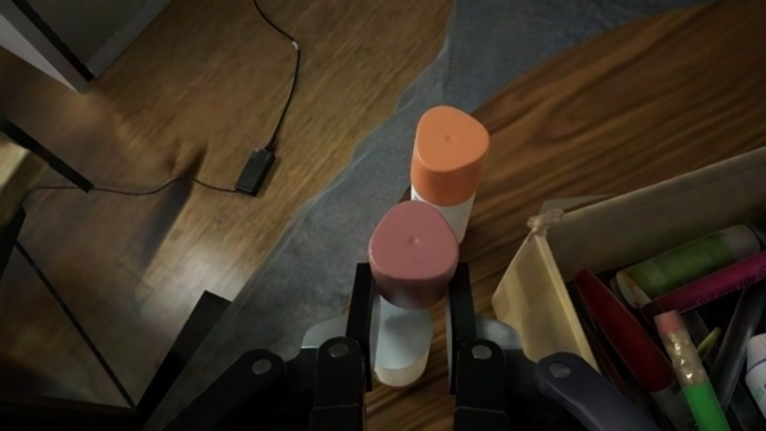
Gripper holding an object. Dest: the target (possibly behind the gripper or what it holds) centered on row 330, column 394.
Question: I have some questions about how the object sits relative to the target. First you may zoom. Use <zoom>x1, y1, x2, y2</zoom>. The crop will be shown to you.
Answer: <zoom>240, 150, 510, 420</zoom>
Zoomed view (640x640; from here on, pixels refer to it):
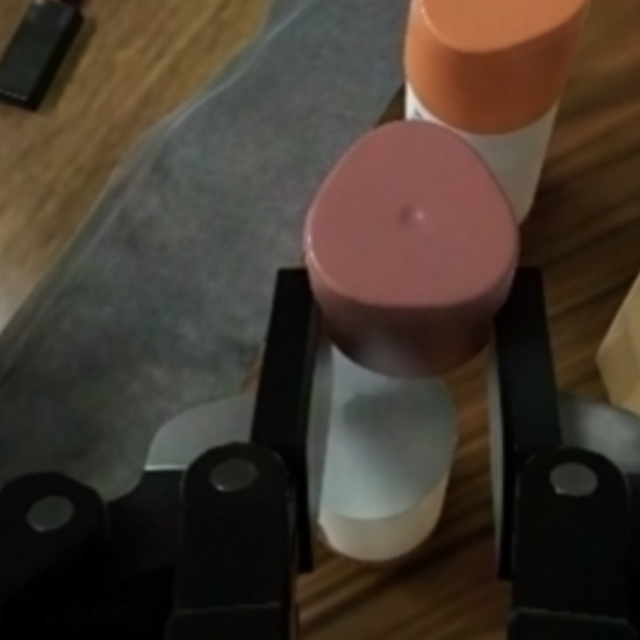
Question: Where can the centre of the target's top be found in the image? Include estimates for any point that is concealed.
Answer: [366, 427]
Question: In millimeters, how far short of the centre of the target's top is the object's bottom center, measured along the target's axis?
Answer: Can't tell exactly when looking along the axis: roughly 3 to 24 mm. A look from the side would help.
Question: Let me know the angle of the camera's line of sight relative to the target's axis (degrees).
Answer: 10
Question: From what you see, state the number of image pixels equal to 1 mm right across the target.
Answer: 6.7
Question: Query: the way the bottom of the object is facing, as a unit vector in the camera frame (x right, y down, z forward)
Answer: [0.04, 0.44, 0.90]
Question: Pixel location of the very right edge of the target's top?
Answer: [458, 426]
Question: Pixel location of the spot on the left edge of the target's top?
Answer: [275, 427]
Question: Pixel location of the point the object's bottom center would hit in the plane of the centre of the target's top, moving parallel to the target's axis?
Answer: [408, 317]
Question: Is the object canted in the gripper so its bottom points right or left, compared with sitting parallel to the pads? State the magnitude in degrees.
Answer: 2° left
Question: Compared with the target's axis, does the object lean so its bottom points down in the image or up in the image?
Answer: Down
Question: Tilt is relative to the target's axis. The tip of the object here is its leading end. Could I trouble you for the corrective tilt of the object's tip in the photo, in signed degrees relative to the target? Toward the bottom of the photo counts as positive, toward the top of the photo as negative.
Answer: -5°
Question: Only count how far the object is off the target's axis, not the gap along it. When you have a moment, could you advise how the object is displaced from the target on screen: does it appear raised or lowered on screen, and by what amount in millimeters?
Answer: Raised, 16.7 mm
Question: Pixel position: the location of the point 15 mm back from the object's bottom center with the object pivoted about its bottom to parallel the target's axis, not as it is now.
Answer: [410, 253]
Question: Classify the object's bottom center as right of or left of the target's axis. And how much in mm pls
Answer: 6.6 mm right
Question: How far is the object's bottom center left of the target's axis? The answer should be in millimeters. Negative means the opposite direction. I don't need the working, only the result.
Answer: -6.6
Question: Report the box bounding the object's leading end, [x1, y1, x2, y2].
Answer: [311, 196, 508, 380]
